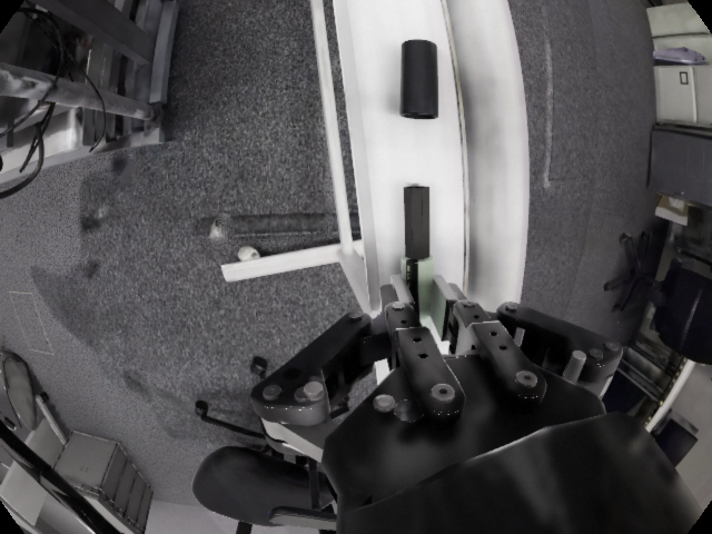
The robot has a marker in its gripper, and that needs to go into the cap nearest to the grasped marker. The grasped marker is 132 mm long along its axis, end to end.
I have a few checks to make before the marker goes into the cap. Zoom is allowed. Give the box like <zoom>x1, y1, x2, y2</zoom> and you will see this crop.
<zoom>290, 70, 530, 310</zoom>
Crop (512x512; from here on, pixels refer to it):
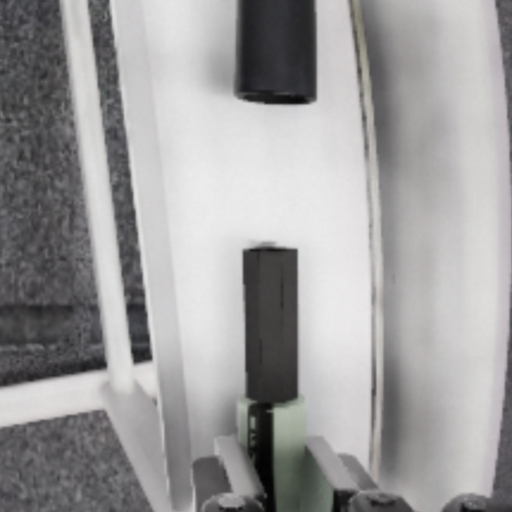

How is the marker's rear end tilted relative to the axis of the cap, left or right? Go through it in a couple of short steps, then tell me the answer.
Leading end at (269, 249)
50 mm back along its center line: (272, 447)
If it were straight, that would be at (255, 446)
The difference has a component of 16.4 px right
At about 3.9 px/mm, that's 16.4 / 3.9 = 4.2 mm
Its rear end leans asin(4.2 / 50) = 5° that way, so its leading end points left
Final answer: right

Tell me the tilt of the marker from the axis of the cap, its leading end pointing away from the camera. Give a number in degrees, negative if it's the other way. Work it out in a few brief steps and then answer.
If it were straight, the marker would be seen about 94° from end-on
It's seen about 94° from end-on
Its rear end leans 94 - 94 = 0°
Final answer: 0

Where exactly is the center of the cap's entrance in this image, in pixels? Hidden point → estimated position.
(275, 99)

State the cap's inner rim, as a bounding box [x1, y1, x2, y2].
[241, 93, 308, 104]

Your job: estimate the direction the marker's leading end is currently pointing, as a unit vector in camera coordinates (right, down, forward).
[-0.07, -0.94, -0.33]

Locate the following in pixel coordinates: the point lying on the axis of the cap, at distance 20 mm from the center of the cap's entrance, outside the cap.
(273, 183)

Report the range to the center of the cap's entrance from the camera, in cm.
14.9 cm

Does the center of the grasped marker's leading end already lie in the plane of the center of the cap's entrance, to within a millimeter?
no

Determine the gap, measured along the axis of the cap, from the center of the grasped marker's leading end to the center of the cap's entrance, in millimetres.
35.5 mm

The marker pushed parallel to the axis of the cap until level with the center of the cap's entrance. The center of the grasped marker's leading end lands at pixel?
(274, 100)
